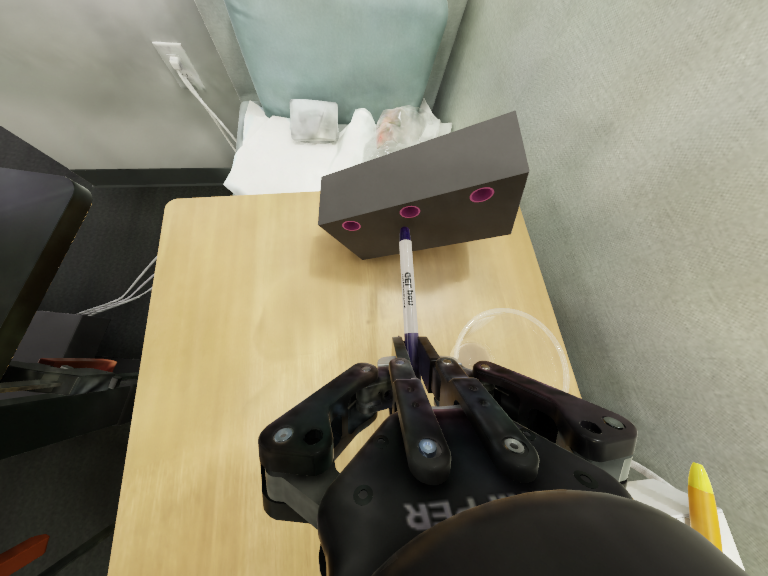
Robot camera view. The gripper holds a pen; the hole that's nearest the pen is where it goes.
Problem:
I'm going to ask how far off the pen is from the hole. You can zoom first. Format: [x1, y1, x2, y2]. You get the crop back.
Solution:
[370, 180, 470, 280]
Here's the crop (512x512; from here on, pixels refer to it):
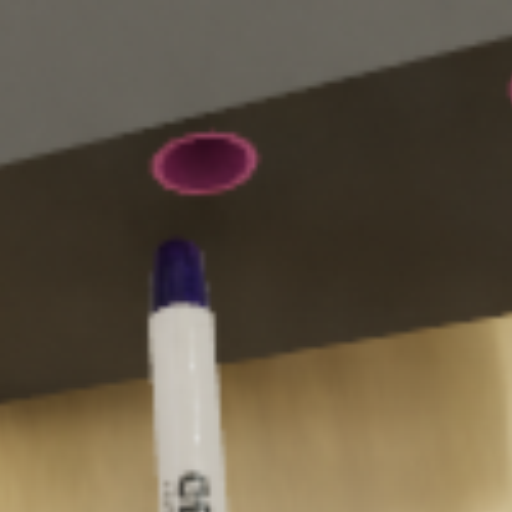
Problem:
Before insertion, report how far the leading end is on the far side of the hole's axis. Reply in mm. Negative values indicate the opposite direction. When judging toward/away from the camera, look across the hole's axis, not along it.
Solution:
9
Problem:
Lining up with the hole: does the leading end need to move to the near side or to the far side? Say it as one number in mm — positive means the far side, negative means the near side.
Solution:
-9
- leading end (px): (175,244)
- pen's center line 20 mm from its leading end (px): (182,350)
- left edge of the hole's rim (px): (160,168)
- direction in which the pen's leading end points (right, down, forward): [-0.02, -0.95, 0.30]
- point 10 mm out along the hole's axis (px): (207,218)
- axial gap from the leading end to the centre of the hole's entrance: 9 mm
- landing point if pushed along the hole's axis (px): (174,198)
